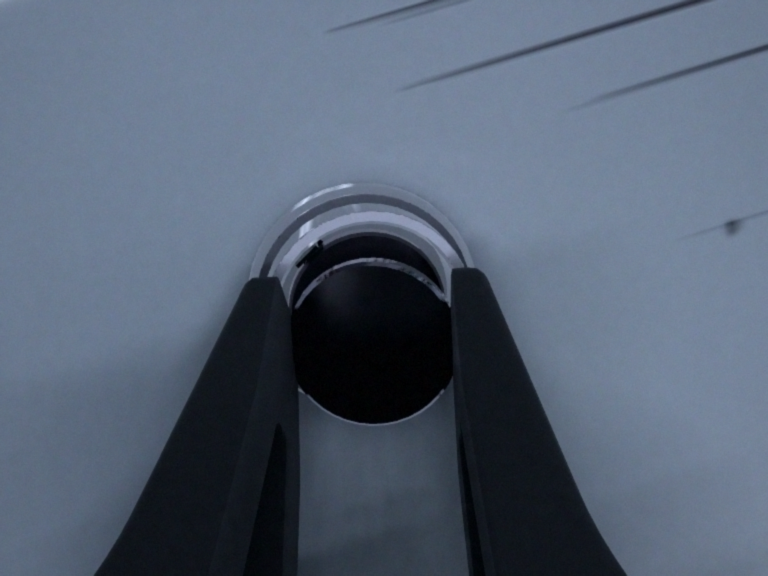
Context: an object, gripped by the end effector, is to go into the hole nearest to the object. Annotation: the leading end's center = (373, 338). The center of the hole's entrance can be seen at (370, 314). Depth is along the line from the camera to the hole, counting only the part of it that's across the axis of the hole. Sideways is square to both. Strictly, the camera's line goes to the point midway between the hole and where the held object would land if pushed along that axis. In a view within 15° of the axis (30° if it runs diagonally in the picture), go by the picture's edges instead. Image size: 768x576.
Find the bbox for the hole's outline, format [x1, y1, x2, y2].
[277, 224, 459, 399]

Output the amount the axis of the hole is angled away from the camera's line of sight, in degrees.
20

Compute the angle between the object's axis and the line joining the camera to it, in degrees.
19

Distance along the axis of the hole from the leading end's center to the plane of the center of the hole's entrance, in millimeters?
2.7 mm

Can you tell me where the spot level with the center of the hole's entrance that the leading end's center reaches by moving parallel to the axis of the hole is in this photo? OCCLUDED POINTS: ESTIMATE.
(370, 330)

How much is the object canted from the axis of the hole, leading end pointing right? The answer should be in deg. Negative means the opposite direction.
9

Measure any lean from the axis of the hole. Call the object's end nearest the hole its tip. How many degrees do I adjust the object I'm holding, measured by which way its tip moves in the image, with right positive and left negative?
-9°

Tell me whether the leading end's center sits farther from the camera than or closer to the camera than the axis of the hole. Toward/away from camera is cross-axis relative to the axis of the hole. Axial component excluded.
Farther

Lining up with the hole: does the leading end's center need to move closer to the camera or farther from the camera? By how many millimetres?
1.9 mm closer

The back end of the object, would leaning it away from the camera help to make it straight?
Yes

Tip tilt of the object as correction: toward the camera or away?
As correction, the tip should be tilted 5° toward the camera.
